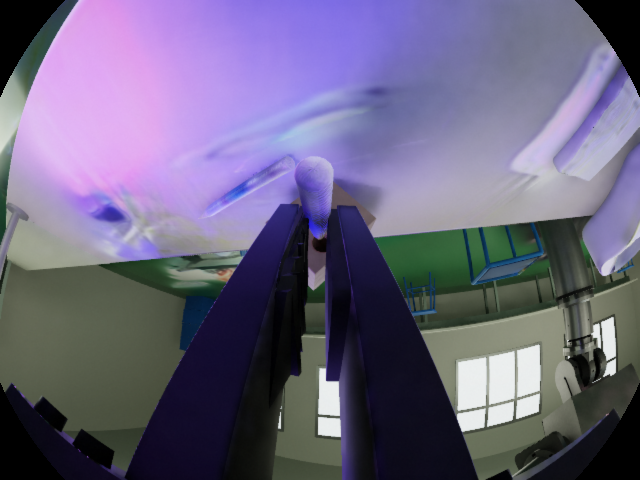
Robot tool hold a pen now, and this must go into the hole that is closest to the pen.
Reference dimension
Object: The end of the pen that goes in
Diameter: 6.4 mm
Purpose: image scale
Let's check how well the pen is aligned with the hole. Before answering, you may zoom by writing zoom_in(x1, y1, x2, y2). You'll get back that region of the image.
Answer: zoom_in(260, 170, 360, 270)
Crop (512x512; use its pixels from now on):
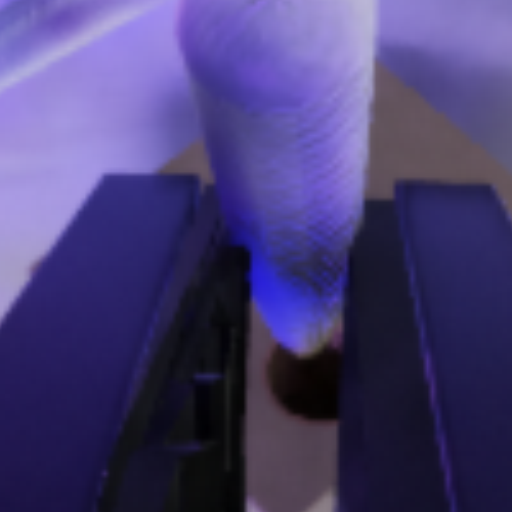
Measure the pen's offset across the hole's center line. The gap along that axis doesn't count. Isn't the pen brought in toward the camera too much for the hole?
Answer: Yes
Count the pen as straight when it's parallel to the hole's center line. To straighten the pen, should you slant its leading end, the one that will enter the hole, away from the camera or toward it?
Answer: toward
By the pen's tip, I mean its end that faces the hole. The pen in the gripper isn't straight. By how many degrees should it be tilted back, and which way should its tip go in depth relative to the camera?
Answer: 13°, tip toward the camera
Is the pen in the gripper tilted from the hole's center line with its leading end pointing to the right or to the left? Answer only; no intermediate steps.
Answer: Right
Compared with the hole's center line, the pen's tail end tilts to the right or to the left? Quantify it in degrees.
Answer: 2° left
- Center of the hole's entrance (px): [319, 372]
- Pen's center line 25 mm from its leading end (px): [299, 260]
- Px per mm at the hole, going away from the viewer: 9.7
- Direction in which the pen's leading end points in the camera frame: [0.02, 0.20, 0.98]
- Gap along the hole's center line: 8.8 mm
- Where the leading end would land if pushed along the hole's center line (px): [300, 380]
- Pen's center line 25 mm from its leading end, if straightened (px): [322, 186]
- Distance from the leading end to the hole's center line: 1.9 mm
